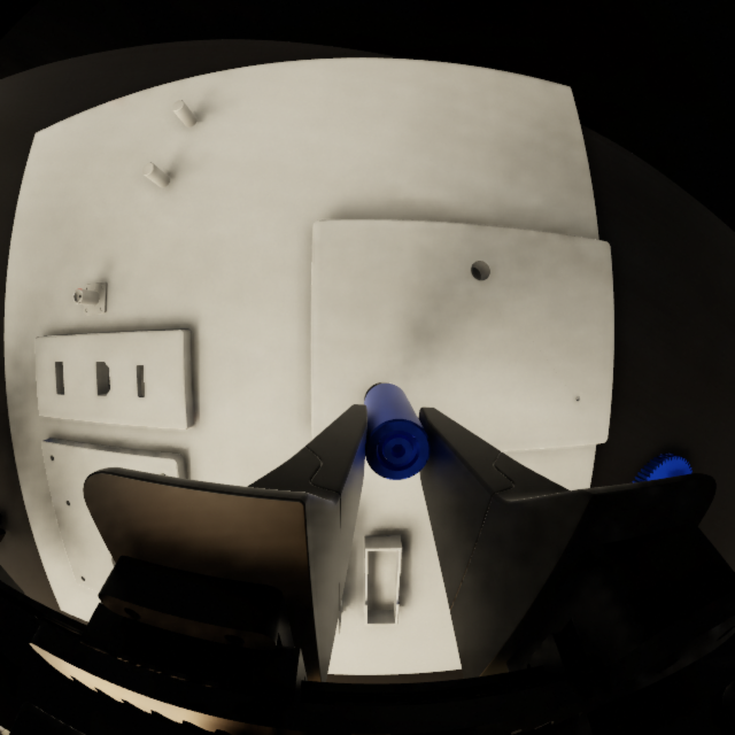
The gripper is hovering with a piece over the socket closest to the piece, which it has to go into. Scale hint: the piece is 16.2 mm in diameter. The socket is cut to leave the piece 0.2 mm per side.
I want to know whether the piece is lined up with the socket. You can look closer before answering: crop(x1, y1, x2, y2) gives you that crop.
crop(300, 310, 440, 450)
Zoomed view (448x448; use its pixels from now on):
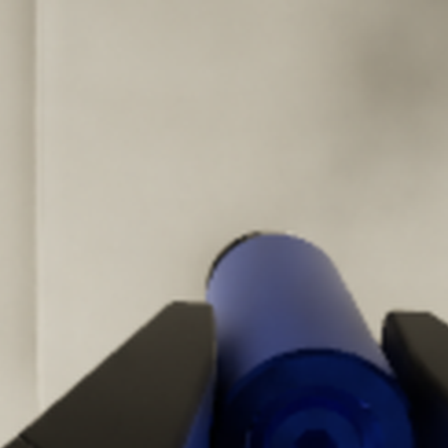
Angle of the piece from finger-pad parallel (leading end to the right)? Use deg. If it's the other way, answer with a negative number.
0
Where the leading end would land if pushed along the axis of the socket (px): (266, 273)
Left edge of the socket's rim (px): (205, 292)
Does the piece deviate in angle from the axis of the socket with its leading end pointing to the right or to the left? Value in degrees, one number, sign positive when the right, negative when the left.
0
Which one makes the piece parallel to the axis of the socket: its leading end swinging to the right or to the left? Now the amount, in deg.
0°
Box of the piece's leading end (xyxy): [206, 233, 344, 368]
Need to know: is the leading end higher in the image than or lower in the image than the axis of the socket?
Higher
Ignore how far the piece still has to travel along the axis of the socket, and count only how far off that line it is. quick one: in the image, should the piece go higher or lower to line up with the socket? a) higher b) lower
b
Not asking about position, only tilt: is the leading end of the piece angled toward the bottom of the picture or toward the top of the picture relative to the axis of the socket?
Up
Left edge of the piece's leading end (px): (205, 302)
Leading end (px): (275, 302)
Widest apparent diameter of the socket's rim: 124 px
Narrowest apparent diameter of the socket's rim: 120 px
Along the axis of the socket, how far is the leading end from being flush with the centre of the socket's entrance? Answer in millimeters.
Unclear when looking along the axis: about 16 to 33 mm. A side view would settle it.
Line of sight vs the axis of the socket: 9°
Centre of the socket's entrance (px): (268, 292)
